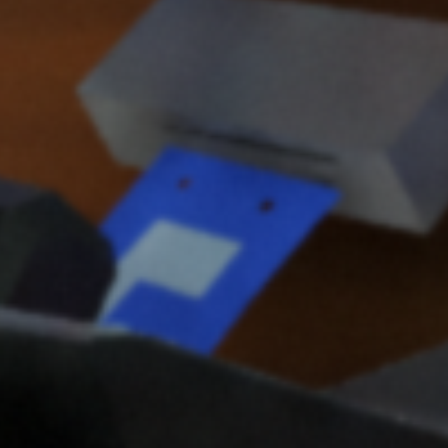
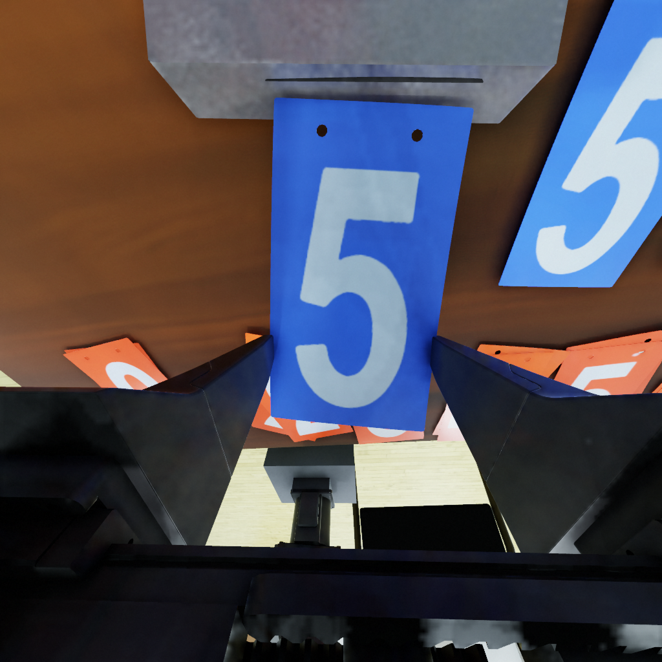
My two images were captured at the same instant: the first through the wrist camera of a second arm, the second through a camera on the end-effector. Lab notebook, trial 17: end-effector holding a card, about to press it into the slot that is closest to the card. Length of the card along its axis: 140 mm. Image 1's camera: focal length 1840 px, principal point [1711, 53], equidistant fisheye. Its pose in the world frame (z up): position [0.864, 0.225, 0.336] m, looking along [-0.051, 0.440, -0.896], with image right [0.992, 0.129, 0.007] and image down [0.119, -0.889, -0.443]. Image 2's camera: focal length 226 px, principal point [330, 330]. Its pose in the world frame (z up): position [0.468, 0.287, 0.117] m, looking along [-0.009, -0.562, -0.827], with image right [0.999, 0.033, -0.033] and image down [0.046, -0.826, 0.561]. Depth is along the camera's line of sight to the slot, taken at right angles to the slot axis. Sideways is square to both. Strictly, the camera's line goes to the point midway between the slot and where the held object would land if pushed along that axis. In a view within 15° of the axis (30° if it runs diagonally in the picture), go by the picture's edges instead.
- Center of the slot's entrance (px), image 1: [244, 141]
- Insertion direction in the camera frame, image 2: [0.04, -0.98, -0.18]

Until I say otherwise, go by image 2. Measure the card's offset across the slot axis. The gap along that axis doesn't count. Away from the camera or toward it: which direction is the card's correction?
Toward the camera.
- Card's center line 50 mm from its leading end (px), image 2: [361, 235]

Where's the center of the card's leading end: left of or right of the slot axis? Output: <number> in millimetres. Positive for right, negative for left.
0
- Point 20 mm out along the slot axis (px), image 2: [368, 141]

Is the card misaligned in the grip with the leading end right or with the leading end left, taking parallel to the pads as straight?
Right
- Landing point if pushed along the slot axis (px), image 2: [372, 92]
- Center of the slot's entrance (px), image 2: [372, 79]
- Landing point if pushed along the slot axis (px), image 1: [255, 158]

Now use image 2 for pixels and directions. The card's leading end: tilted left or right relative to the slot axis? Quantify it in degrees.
Right, 1°
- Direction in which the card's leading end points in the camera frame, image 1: [0.13, -0.63, 0.76]
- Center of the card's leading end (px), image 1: [250, 164]
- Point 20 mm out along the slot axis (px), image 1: [200, 194]
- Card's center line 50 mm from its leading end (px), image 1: [140, 302]
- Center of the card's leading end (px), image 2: [372, 99]

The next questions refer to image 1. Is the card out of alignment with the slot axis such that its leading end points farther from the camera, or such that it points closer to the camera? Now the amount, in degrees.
Closer, 1°
